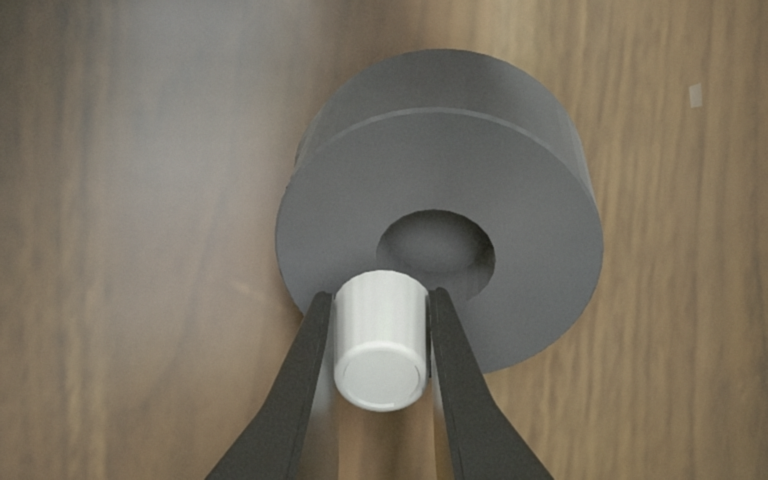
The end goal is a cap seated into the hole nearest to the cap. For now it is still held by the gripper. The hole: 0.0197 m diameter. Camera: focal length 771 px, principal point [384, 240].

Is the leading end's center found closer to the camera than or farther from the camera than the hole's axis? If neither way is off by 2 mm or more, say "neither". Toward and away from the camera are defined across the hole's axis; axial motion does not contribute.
Farther
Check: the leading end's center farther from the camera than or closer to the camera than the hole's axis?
Farther
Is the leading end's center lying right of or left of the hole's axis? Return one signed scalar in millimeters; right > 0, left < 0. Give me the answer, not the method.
-7.7
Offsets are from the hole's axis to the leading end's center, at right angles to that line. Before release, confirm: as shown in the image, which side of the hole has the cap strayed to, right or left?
Left
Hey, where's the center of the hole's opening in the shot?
[435, 260]
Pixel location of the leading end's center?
[383, 308]
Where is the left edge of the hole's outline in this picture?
[375, 252]
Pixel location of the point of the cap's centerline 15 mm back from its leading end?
[381, 370]
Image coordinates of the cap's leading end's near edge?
[387, 268]
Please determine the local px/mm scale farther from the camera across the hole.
4.9
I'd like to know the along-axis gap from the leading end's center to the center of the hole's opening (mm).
2.0 mm
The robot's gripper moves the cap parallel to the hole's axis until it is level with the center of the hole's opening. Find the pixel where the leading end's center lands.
[384, 301]
